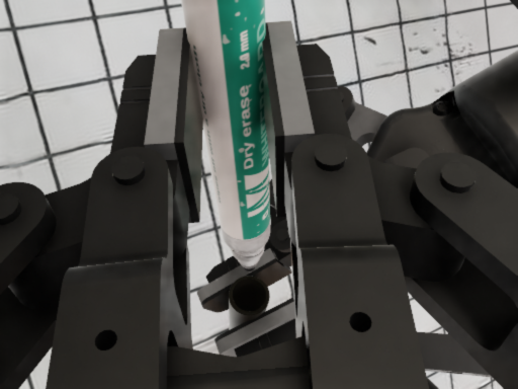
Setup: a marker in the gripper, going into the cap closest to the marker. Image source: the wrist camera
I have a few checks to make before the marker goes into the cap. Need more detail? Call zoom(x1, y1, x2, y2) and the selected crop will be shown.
zoom(190, 210, 310, 330)
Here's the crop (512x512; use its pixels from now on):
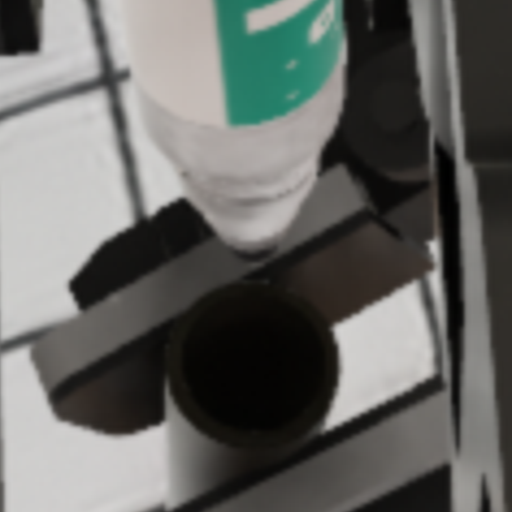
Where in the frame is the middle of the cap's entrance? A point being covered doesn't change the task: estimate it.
[253, 361]
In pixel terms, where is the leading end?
[256, 258]
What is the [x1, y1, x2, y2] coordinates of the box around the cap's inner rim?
[181, 294, 324, 429]
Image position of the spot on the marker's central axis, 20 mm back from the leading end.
[245, 146]
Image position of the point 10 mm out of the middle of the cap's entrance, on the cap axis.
[259, 321]
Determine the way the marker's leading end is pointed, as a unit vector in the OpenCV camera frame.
[0.03, 0.56, 0.83]
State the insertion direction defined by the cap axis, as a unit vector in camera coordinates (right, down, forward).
[-0.07, 0.51, 0.86]
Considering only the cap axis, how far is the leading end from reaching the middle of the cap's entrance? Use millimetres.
13.7 mm
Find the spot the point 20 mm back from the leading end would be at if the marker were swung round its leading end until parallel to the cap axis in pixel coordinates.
[270, 160]
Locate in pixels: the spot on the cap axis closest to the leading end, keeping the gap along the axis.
[262, 305]
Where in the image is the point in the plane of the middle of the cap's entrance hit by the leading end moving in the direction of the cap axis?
[248, 316]
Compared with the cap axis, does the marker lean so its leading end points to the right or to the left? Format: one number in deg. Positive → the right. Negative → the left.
6
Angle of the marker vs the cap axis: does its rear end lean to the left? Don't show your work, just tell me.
yes
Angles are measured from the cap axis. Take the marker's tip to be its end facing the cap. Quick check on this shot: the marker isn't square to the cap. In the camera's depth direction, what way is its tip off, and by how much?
Toward the camera, 3°
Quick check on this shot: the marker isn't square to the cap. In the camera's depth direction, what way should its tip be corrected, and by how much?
Away from the camera, 3°
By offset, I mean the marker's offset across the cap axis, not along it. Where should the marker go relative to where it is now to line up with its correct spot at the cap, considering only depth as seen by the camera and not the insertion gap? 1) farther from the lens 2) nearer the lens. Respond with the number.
2
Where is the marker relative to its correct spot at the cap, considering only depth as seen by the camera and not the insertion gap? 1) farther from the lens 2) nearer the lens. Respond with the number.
1
